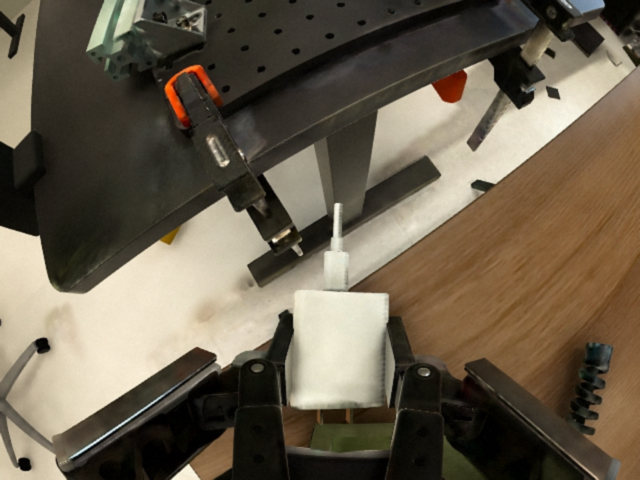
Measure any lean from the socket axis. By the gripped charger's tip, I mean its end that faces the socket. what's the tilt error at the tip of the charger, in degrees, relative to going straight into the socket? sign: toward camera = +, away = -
+4°

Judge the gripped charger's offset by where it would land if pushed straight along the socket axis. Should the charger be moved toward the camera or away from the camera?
away from the camera

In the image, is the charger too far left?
Yes

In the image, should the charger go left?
No

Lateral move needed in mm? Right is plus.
18.8 mm
